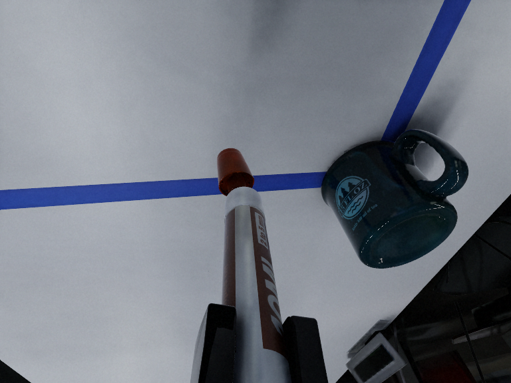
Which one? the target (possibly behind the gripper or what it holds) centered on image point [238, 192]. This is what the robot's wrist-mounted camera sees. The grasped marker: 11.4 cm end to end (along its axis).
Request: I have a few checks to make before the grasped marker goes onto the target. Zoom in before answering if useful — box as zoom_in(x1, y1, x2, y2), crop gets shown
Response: zoom_in(190, 170, 290, 270)
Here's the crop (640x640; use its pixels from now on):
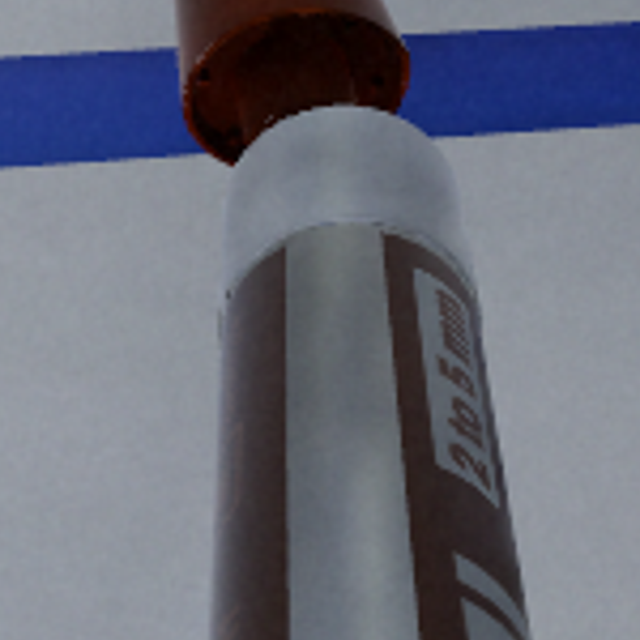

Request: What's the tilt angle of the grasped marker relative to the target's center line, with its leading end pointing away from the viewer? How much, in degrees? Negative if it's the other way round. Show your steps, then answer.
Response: If it were straight, the grasped marker would be seen about 47° from end-on
It's seen about 30° from end-on
Its rear end leans 47 - 30 = 17° toward the viewer, so its leading end points away from the viewer
=> +17

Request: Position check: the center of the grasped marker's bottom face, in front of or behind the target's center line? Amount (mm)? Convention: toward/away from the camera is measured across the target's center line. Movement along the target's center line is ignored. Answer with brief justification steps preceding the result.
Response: Leading end at (342, 209), target at (306, 141)
Gap along the axis ≈ 9.6 mm
Pushed straight on, it lands at (320, 122)
Its miss has a component of 15.8 px toward the viewer
Scale that way ≈ 9.09 px/mm
Offset = 15.8 / 9.09 = 1.7 mm
=> In front, 1.7 mm

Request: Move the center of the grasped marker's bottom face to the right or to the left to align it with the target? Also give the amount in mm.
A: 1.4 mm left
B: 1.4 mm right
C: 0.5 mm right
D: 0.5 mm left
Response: A

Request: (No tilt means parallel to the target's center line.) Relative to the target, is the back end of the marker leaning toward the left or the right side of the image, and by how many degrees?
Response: Toward the left side, 6 degrees

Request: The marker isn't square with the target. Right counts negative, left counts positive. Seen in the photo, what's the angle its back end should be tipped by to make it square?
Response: -6°

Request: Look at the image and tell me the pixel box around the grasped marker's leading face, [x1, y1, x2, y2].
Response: [223, 103, 461, 308]

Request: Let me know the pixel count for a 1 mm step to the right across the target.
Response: 12.7

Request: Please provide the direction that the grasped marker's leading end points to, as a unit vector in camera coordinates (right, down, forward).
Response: [-0.07, -0.47, 0.88]

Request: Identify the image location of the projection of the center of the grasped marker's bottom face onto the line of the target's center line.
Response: (328, 229)

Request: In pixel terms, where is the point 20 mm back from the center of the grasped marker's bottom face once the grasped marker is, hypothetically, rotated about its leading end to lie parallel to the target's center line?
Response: (396, 419)
